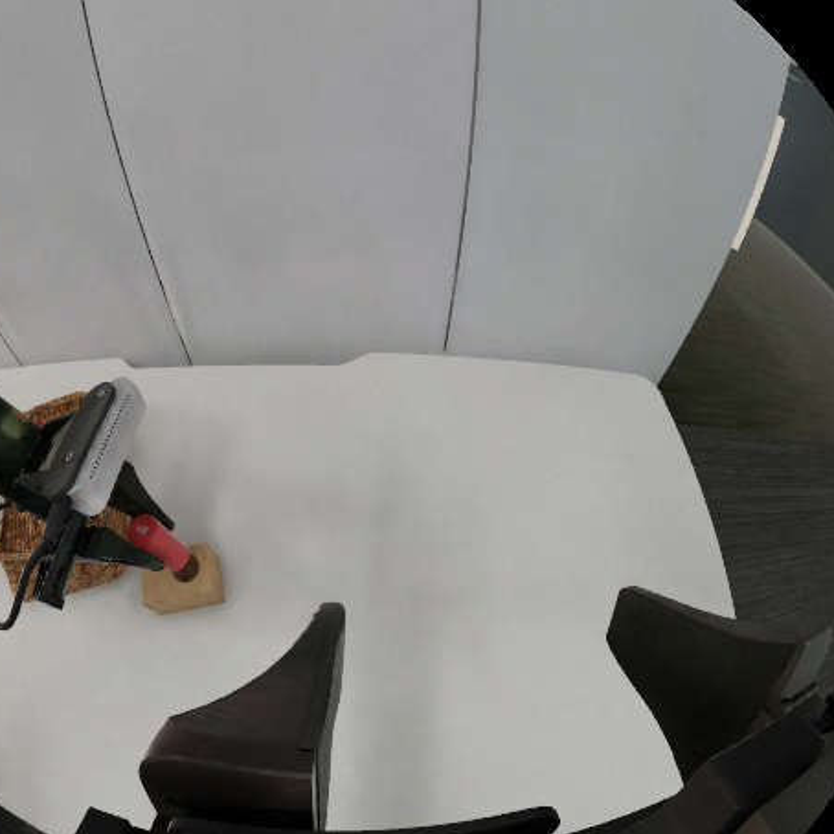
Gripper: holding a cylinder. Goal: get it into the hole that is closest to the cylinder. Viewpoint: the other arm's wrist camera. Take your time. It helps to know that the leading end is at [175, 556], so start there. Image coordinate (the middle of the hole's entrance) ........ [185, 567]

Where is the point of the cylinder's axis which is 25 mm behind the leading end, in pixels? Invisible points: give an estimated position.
[162, 546]
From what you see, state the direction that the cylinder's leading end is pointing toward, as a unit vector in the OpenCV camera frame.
[0.13, 0.57, 0.81]
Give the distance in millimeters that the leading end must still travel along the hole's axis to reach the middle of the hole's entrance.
Can't tell exactly at this size: roughly 16 to 59 mm. A closer look would help.
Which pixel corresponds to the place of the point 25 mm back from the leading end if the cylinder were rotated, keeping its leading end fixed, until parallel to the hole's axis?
[164, 545]
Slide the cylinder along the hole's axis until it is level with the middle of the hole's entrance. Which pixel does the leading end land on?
[189, 570]
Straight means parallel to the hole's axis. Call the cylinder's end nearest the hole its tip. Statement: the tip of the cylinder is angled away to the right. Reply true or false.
true
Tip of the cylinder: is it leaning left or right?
Right.
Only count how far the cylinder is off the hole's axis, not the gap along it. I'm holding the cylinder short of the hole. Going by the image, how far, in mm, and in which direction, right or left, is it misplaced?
5 mm, right
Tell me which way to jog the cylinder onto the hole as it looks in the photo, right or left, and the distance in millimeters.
Left, 5 millimeters
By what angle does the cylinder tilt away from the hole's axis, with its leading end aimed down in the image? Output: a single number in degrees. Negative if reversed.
0
